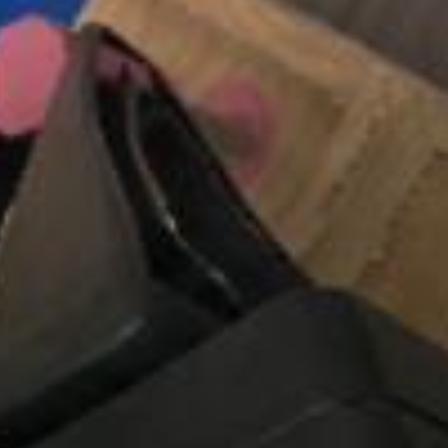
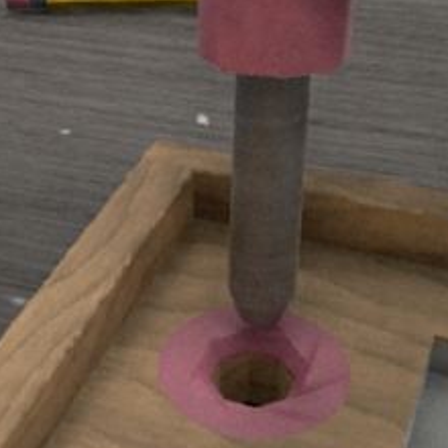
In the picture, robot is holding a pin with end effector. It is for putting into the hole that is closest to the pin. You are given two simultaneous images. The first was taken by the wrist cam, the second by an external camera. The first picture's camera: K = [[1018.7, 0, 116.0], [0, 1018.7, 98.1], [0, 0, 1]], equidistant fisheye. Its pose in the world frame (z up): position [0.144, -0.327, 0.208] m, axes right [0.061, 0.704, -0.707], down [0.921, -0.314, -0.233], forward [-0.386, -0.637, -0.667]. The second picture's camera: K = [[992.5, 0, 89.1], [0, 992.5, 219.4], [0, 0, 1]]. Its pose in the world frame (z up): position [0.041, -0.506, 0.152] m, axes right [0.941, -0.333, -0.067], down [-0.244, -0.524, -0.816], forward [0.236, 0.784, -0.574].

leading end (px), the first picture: (246, 146)
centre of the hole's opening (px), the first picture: (225, 137)
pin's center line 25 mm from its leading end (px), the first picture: (169, 122)
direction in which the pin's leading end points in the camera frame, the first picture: [0.58, 0.19, 0.79]
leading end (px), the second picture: (260, 316)
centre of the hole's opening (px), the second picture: (252, 367)
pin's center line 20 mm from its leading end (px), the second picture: (268, 161)
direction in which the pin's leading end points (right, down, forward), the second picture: [0.03, 0.91, 0.42]
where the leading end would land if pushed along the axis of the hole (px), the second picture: (259, 328)
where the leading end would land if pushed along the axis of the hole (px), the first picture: (252, 148)

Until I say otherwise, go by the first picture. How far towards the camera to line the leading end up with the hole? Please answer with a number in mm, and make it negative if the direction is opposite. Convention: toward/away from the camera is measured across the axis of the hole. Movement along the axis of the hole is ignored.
-7

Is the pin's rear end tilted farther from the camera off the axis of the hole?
no

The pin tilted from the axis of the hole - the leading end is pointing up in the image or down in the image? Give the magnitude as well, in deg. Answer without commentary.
0 degrees
